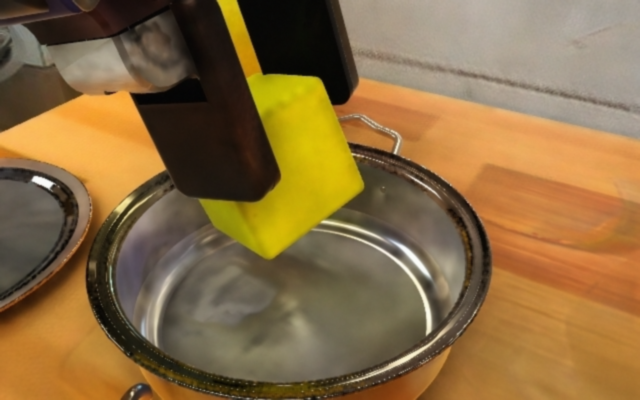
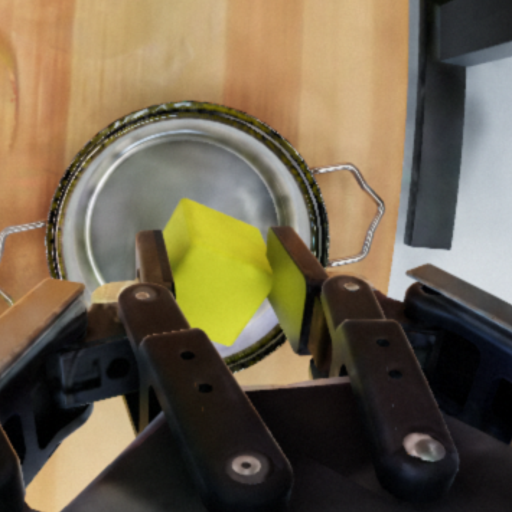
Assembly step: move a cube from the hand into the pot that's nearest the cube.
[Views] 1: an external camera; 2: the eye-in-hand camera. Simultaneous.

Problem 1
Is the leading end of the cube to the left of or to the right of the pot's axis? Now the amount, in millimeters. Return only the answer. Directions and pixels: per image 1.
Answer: left, 0.5 mm

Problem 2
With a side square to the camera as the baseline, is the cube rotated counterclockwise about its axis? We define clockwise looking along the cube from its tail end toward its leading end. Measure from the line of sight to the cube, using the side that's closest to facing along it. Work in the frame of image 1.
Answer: yes

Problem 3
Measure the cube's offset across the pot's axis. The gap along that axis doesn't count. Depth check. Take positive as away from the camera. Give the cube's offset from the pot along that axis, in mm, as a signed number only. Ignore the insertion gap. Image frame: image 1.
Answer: -4.0

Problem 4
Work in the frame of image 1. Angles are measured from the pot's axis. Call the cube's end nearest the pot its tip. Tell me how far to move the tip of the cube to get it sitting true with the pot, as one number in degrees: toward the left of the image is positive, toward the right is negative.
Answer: 20.7°

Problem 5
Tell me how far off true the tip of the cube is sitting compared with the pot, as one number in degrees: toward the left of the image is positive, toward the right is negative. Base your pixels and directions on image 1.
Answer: -20.7°

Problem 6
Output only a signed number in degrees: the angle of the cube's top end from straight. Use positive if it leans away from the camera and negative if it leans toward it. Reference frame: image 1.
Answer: 7.0

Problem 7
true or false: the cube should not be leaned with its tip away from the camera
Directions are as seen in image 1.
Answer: false

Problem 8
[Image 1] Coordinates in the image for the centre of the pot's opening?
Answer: (291, 232)

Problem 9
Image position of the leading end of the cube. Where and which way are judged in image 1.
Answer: (288, 210)

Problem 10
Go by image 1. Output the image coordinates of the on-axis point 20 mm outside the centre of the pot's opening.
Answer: (288, 166)

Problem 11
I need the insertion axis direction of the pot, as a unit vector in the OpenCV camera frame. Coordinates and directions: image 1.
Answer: [0.01, 0.82, 0.57]

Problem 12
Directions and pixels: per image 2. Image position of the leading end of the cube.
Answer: (200, 247)

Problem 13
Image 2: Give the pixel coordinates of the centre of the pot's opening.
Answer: (188, 246)

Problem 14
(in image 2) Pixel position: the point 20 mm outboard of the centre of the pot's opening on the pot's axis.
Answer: (190, 258)

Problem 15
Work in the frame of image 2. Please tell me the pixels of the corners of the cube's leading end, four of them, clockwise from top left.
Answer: (181, 194), (260, 227), (217, 294), (141, 266)

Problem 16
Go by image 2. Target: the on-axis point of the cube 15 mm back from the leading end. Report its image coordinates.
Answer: (207, 272)

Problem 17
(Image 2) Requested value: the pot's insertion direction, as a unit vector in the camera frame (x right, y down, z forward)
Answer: [0.09, -0.16, 0.98]

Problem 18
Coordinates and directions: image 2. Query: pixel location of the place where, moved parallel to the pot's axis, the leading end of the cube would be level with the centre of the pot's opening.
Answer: (199, 242)

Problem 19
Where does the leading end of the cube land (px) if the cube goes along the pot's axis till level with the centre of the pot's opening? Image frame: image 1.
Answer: (289, 242)
